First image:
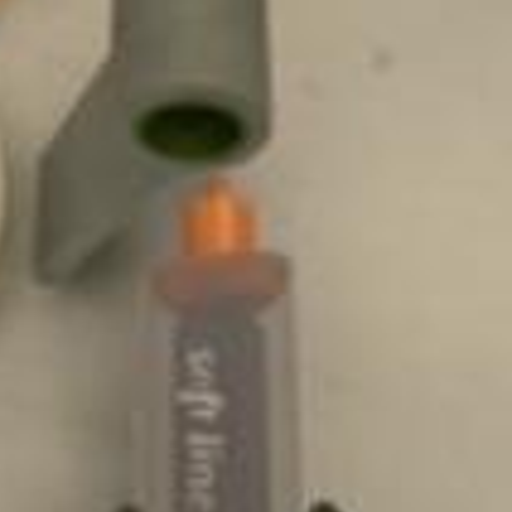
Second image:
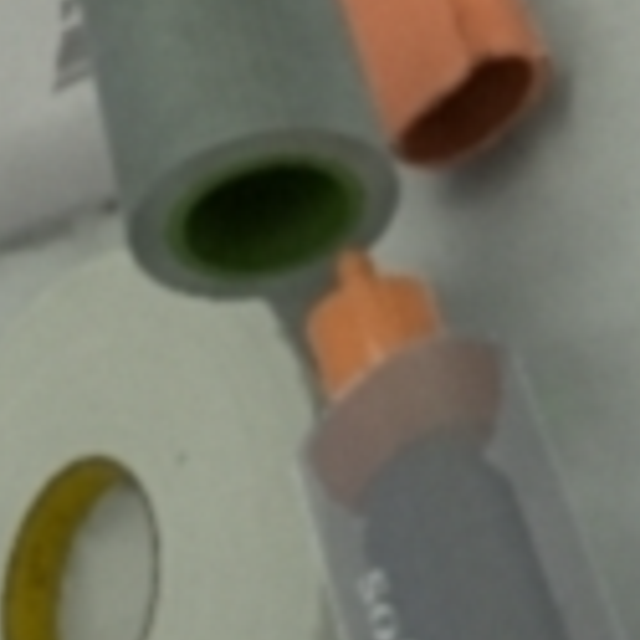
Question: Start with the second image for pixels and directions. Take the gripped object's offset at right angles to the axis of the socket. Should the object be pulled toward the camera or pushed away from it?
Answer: pulled

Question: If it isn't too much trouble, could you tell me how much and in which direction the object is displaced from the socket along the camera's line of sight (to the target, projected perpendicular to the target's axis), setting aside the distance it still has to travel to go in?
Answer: 2.3 mm away from the camera

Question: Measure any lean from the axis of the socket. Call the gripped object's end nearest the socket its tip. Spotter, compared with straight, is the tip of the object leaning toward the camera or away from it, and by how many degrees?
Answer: Toward the camera, 2°

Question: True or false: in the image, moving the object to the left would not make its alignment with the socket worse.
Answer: True

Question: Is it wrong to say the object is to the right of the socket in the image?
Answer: No
